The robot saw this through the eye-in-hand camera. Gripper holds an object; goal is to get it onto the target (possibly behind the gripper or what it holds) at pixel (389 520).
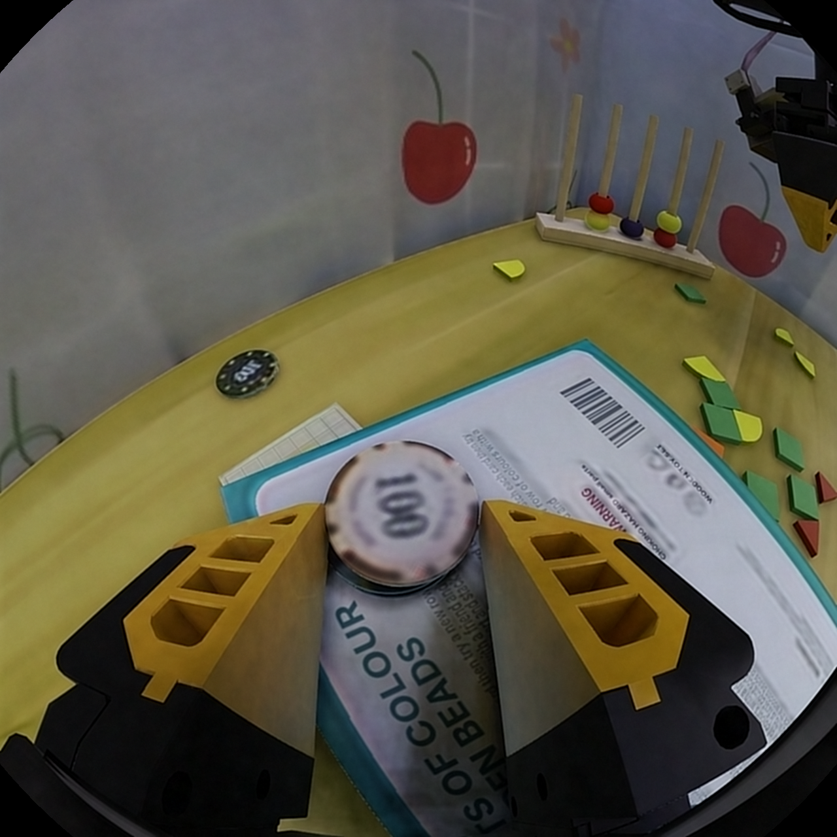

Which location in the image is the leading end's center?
(401, 511)
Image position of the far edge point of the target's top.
(382, 461)
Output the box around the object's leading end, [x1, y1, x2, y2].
[326, 445, 477, 586]
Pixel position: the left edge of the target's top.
(317, 528)
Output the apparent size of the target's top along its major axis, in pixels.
146
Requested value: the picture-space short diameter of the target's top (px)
130
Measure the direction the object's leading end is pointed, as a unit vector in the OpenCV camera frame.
[0.01, 0.56, 0.83]
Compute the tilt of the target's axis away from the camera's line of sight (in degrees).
26
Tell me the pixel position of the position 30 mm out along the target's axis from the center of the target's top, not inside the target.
(379, 458)
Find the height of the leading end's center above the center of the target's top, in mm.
5.0
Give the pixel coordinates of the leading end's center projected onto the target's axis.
(388, 512)
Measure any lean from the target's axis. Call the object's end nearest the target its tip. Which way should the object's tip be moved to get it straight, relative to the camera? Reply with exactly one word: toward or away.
toward
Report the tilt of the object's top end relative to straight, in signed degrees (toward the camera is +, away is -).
+7°
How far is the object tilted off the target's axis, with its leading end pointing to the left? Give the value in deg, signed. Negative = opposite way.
-1
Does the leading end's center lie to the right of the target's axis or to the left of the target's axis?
Right
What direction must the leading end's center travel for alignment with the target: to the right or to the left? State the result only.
Left
